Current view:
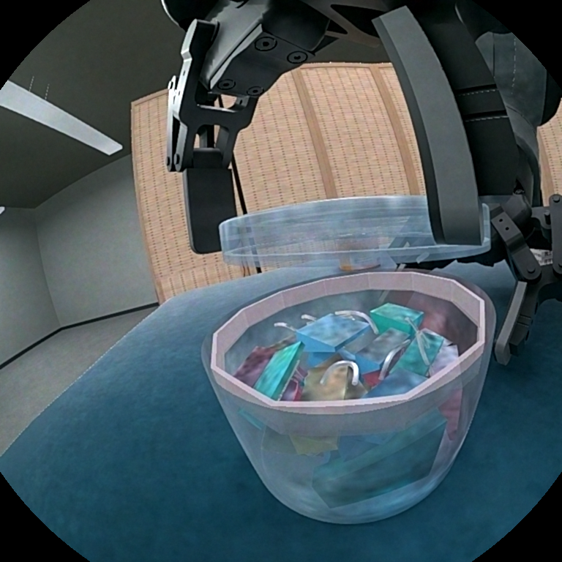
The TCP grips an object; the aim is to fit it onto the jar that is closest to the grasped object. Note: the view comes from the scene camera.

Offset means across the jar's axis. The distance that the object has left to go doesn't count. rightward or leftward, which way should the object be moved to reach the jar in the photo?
leftward
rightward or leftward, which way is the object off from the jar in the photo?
rightward
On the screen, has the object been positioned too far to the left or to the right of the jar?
It has been positioned too far to the right.
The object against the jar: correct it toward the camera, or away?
toward the camera
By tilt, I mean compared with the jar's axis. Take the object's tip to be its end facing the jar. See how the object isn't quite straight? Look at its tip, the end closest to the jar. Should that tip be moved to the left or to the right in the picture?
Right
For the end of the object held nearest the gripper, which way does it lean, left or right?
right
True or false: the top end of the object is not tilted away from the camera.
False
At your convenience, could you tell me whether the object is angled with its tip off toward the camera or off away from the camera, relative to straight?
Toward
